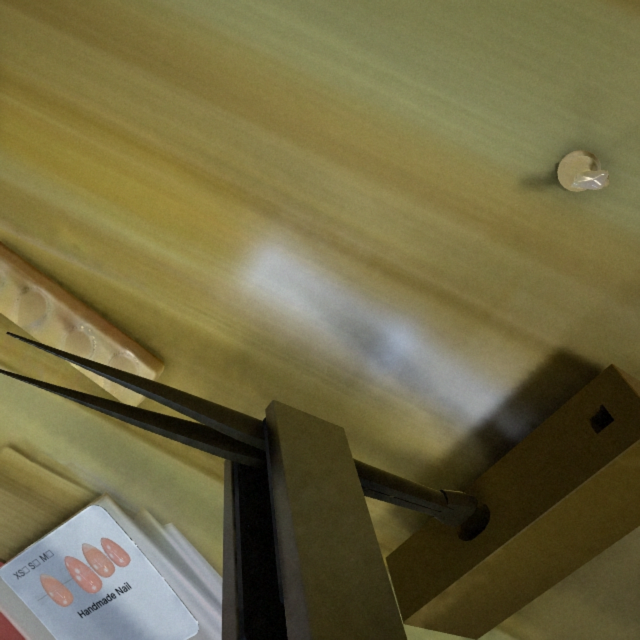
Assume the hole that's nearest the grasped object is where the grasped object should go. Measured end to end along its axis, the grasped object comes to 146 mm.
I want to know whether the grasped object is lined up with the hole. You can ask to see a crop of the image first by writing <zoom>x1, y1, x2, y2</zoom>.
<zoom>340, 420, 530, 610</zoom>
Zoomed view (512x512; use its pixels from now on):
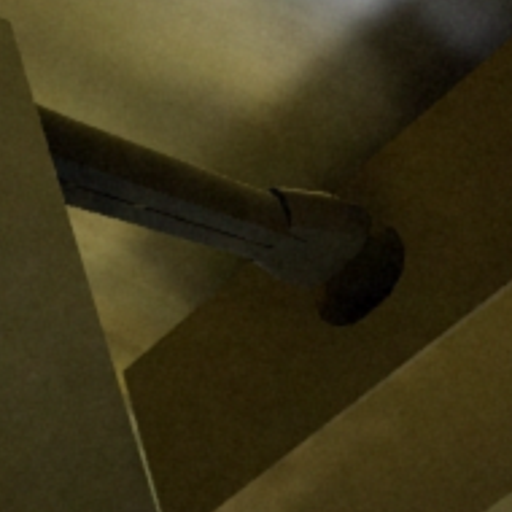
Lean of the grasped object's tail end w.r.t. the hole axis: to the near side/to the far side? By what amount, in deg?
1 degree to the far side
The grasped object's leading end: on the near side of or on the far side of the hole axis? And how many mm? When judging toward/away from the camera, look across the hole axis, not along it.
2.5 mm to the far side
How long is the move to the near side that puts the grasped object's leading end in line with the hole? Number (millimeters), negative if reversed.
2.5
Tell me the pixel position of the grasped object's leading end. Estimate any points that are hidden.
(341, 250)
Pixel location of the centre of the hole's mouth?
(359, 276)
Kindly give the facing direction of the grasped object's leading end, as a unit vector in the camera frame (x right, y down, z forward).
[0.81, 0.39, 0.45]
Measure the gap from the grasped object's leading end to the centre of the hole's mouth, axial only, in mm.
1.4
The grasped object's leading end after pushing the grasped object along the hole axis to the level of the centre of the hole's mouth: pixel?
(348, 253)
